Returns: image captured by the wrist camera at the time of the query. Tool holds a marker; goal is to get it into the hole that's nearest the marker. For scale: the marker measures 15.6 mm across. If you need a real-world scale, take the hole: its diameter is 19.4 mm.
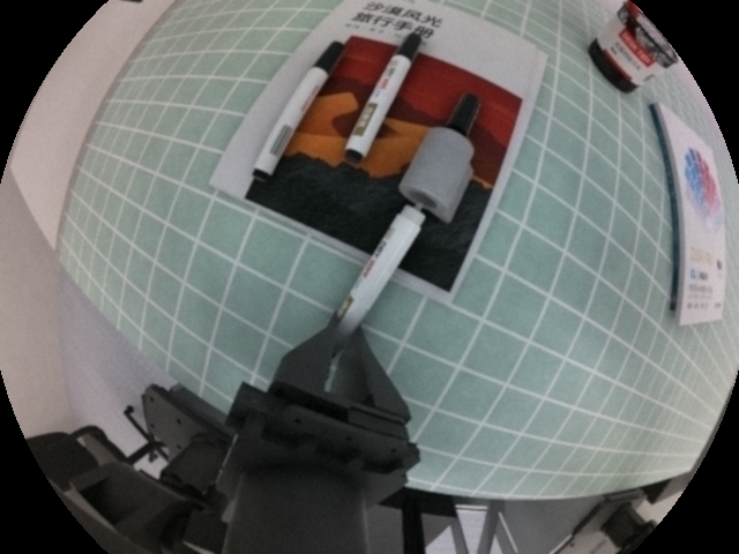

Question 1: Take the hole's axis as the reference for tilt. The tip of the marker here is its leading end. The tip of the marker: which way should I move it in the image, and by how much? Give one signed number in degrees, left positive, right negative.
5°

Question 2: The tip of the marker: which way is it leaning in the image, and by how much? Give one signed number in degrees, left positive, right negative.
-5°

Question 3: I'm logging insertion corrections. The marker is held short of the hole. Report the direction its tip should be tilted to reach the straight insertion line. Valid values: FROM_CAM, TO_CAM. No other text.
FROM_CAM

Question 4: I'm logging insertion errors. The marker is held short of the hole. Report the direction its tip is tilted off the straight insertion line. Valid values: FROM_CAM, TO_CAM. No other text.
TO_CAM
